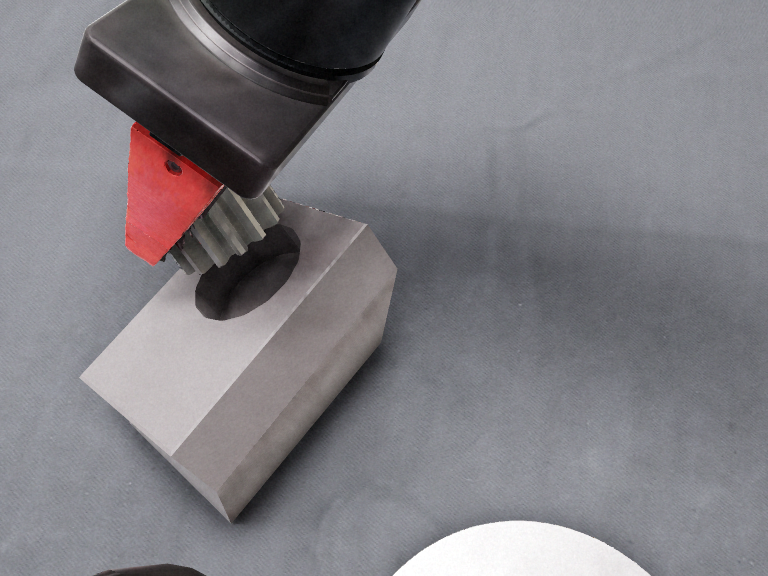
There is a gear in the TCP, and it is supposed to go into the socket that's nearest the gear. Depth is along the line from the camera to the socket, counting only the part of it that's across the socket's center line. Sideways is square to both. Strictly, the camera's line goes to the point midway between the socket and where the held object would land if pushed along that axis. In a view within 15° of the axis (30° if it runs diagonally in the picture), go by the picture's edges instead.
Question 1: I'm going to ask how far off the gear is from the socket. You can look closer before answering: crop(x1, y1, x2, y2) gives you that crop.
crop(140, 90, 380, 330)
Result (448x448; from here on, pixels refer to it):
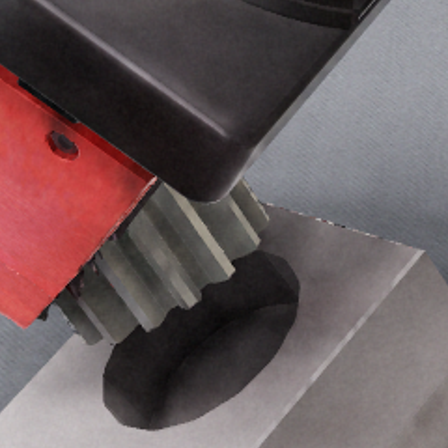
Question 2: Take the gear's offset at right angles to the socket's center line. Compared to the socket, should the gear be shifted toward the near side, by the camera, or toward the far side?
Toward the near side, 11.0 mm.
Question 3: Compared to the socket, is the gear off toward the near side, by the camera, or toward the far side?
Toward the far side, 11.0 mm.
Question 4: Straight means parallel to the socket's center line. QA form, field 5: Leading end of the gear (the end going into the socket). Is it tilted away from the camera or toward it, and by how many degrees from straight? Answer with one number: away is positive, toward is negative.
-13°
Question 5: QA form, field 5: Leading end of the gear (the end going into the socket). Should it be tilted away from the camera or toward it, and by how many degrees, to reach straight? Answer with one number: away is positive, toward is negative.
13°
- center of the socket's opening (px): (199, 336)
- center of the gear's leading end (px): (173, 274)
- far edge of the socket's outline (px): (160, 290)
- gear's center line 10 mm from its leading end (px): (143, 232)
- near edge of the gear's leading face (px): (201, 301)
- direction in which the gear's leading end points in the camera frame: [0.47, 0.75, 0.46]
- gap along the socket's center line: 7.1 mm
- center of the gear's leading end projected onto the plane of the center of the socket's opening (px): (194, 299)
